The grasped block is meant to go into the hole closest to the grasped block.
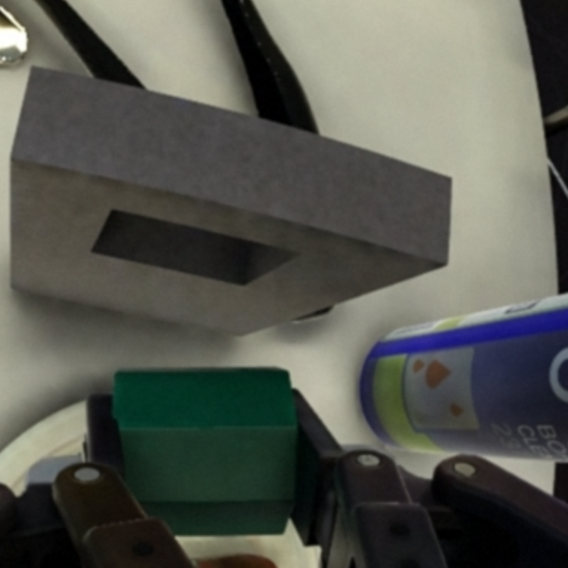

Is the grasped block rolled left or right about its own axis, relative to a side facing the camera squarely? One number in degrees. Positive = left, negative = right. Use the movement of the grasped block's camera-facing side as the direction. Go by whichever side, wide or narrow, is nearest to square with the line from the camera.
-4
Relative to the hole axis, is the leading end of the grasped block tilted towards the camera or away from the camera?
Towards
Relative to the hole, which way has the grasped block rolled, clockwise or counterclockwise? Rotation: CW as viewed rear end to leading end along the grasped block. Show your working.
Across its leading end, its midline runs from (115, 369) to (283, 368)
Matched to the hole, that would run from (116, 370) to (279, 367)
So it's rolled about 11° counterclockwise
Answer: Counterclockwise
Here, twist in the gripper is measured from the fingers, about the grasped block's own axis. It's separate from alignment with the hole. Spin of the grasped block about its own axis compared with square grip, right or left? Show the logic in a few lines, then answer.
Across its leading end, its midline runs from (115, 369) to (283, 368)
Square in the fingers, that would run from (115, 370) to (281, 367)
So it's rolled about 7° left
Answer: Left
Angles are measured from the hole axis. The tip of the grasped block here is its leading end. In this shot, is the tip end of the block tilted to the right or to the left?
It's tilted to the left.
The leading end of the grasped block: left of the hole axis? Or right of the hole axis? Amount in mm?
Right, 7.5 mm
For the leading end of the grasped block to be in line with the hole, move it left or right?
Left
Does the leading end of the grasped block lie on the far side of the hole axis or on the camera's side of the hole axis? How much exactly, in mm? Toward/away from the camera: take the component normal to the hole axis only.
Far side, 10.0 mm
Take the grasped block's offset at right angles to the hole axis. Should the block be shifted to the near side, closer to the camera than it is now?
Yes
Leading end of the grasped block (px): (200, 369)
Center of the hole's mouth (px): (186, 252)
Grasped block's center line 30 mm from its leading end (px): (199, 494)
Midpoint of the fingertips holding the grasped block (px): (189, 426)
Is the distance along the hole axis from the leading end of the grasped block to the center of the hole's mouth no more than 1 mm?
No
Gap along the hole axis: 24.6 mm
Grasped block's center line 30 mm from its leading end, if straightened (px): (176, 495)
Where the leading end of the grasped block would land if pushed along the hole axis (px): (216, 268)
